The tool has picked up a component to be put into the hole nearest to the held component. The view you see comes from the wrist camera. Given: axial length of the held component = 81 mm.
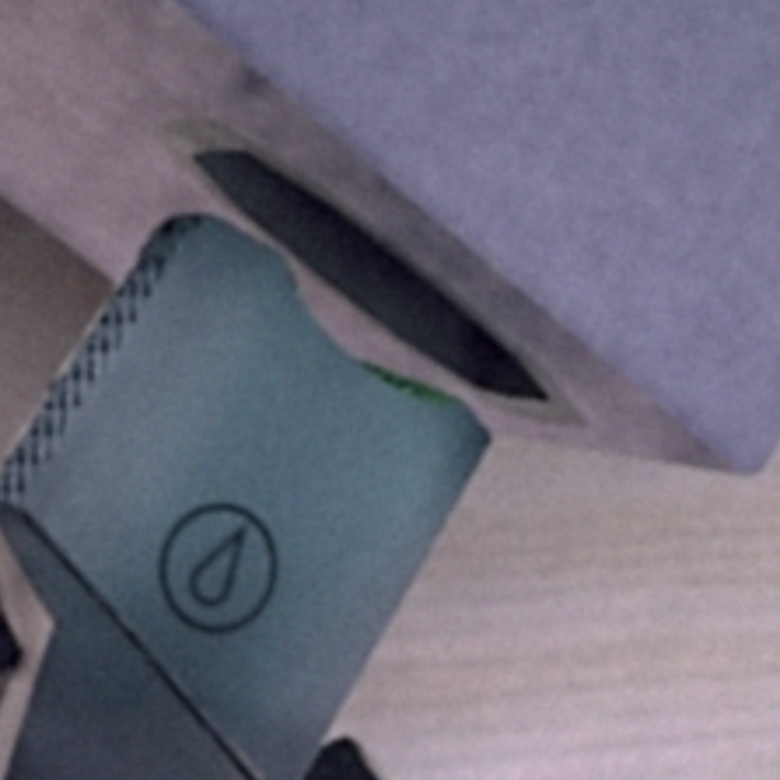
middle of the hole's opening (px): (371, 279)
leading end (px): (325, 331)
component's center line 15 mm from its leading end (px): (199, 539)
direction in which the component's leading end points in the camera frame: [0.52, -0.84, 0.18]
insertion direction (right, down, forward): [0.55, -0.83, 0.09]
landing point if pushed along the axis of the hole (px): (359, 279)
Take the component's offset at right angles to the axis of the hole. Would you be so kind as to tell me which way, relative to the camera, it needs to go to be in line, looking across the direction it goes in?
Toward the camera
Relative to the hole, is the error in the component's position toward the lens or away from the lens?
Away from the lens
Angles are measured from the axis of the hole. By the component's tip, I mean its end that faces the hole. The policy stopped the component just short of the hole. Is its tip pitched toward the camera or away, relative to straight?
Its tip is pitched away from the camera.
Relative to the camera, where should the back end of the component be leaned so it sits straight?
Away from the camera
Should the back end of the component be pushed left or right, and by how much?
Left, 2°
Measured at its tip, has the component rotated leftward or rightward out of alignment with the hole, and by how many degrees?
Leftward, 2°
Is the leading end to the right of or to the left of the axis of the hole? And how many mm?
0.6 mm left
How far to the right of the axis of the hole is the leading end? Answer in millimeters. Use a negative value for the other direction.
-0.6
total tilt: 5°
